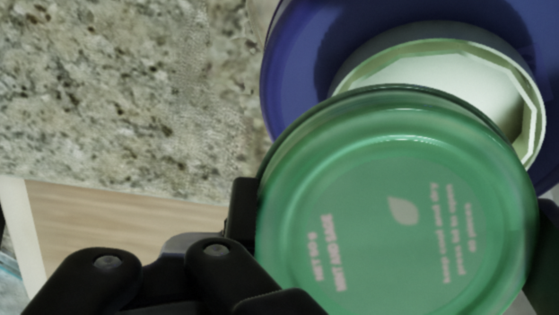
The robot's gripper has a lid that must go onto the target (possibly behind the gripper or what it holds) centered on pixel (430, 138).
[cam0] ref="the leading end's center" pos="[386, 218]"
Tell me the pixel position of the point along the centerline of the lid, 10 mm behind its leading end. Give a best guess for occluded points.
[392, 235]
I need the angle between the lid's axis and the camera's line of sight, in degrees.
26°
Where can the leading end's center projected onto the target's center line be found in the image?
[440, 228]
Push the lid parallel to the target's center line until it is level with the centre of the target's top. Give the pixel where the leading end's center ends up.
[385, 129]
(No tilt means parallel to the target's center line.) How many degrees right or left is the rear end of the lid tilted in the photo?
9° right.
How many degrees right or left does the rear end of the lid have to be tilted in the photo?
9° left.
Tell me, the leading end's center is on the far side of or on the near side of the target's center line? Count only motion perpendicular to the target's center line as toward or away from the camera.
near side
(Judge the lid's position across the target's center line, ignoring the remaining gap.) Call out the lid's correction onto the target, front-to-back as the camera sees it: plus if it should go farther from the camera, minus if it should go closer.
+4.5 mm
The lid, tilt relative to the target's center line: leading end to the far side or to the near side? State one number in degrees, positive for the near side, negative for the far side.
-18
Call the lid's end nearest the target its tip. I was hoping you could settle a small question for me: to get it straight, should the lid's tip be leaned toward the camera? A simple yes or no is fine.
Yes
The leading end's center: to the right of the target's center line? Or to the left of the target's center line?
left
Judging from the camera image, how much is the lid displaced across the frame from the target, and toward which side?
13.6 mm toward the left
